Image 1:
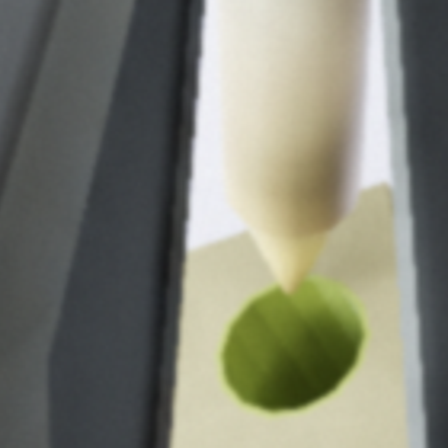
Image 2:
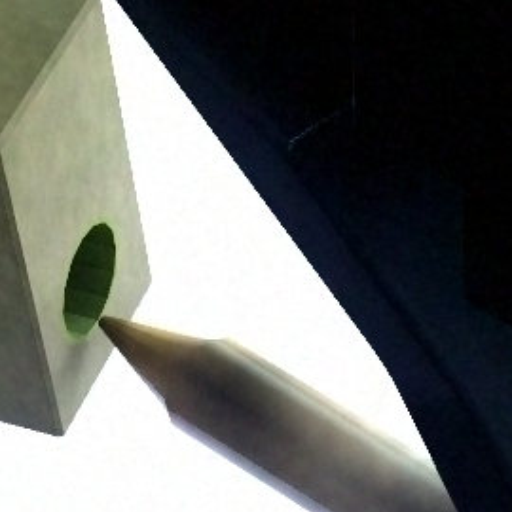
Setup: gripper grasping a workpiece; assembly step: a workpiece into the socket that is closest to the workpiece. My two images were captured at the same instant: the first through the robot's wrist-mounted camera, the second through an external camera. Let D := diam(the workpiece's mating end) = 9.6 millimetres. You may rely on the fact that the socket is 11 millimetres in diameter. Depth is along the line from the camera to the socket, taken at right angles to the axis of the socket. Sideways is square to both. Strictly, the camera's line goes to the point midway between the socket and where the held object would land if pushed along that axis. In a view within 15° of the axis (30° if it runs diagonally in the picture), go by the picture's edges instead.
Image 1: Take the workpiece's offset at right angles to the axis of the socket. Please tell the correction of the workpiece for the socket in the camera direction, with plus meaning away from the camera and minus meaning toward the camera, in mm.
-4 mm
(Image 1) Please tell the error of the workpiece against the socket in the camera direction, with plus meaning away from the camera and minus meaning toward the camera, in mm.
+4 mm
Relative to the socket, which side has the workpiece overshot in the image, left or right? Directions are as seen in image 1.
Right
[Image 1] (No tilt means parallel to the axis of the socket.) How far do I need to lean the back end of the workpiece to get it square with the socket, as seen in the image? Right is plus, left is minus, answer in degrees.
-18°
